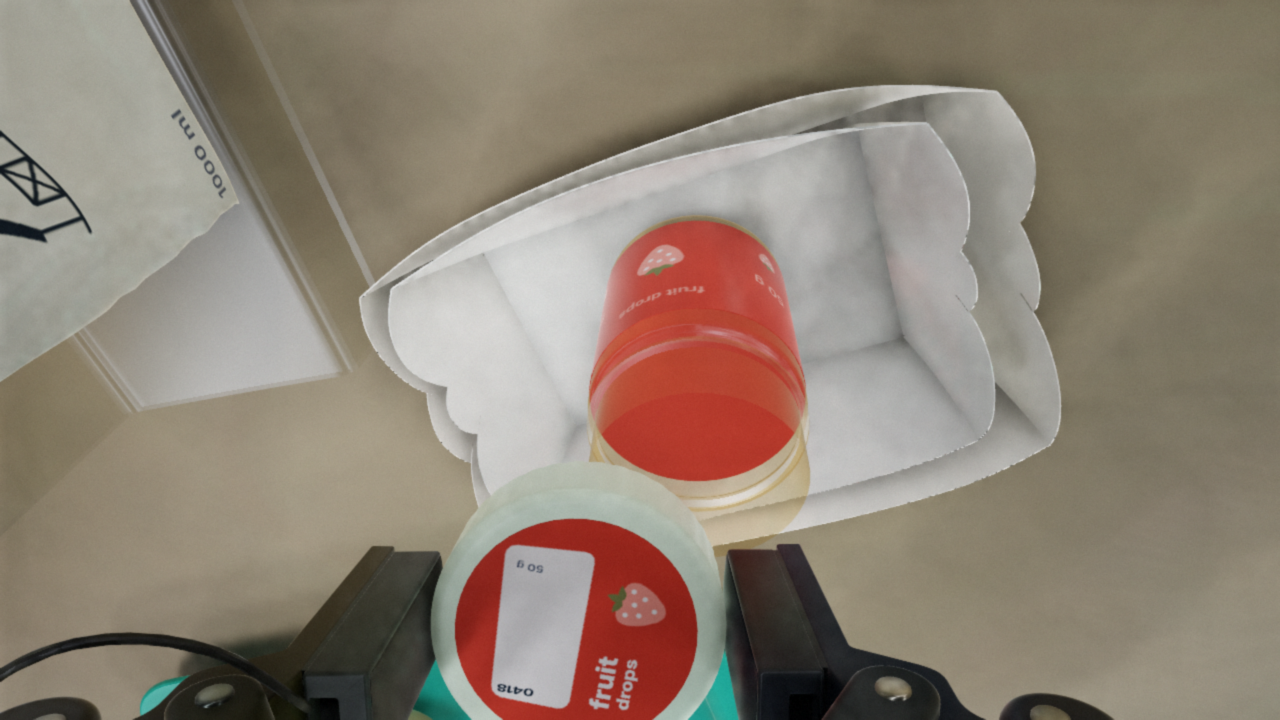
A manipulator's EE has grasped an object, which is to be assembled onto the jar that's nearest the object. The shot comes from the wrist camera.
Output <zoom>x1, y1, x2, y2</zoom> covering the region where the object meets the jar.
<zoom>260, 100, 880, 720</zoom>
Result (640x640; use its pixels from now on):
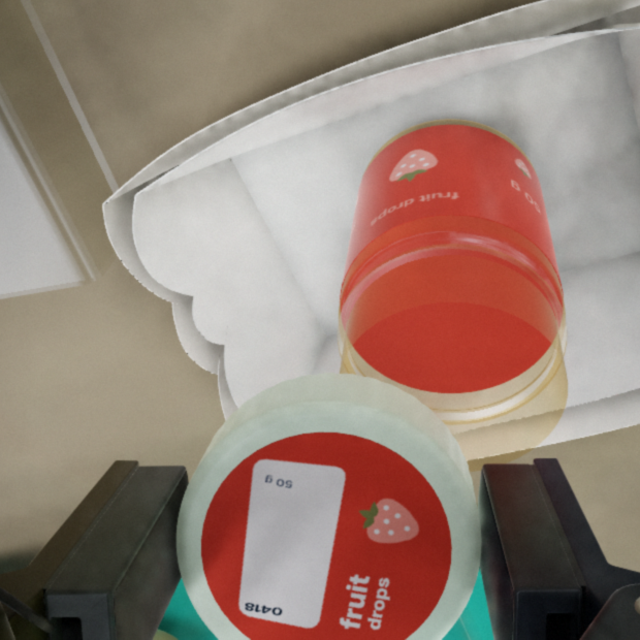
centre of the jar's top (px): (452, 394)
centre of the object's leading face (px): (335, 505)
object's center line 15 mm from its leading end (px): (329, 544)
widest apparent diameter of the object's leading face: 279 px
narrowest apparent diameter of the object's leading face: 259 px
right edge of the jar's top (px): (568, 401)
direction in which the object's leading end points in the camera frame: [0.00, -0.17, 0.98]
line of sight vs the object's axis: 27°
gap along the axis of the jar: 18.0 mm
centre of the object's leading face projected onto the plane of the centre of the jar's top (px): (343, 439)
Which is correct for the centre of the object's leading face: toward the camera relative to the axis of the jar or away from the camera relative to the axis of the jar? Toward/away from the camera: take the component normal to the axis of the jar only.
away
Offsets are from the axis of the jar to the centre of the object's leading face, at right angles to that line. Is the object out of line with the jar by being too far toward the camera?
No
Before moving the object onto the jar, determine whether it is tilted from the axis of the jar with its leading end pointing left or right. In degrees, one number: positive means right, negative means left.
-1
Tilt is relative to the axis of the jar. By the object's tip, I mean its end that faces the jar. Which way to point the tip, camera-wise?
Toward the camera.
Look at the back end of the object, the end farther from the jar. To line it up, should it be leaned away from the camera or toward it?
Away
